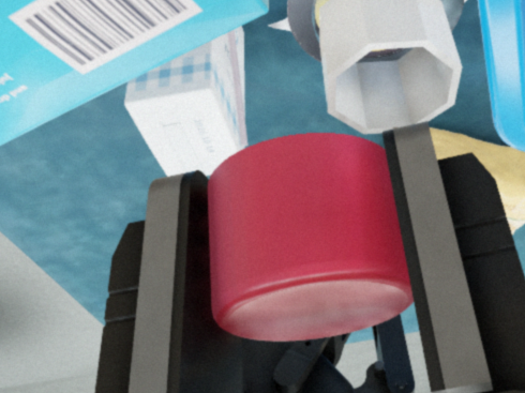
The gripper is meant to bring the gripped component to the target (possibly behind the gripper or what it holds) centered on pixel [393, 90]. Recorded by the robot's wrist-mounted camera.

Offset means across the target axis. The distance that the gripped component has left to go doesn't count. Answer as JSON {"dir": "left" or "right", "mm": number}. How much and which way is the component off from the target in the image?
{"dir": "left", "mm": 16.8}

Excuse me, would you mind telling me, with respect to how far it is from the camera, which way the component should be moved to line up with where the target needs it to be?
Nearer the camera

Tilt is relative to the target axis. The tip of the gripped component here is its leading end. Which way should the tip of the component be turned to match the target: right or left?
Right

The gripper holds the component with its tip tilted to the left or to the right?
The tip is tilted to the left.

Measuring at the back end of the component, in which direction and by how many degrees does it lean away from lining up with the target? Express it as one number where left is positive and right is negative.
-2°

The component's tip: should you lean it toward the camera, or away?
away

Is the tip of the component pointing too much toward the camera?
Yes

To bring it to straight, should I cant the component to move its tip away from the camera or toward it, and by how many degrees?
Tip away from the camera, 8°
